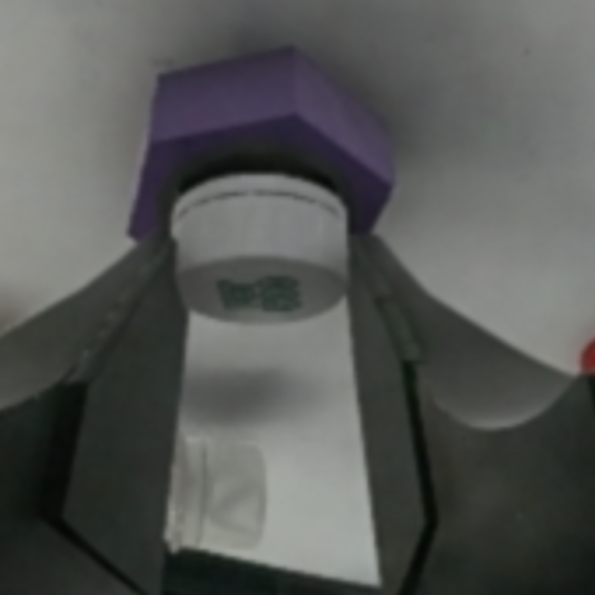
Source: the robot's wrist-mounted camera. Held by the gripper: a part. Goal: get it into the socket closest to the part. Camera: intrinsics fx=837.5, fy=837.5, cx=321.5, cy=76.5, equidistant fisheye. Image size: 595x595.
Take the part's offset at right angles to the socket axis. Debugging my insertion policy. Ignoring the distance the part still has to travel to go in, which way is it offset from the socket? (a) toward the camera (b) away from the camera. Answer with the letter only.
a
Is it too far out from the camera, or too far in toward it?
Too far in toward the camera, 3.3 mm.
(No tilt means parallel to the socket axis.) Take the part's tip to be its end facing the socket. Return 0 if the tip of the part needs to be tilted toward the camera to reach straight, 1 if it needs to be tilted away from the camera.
1
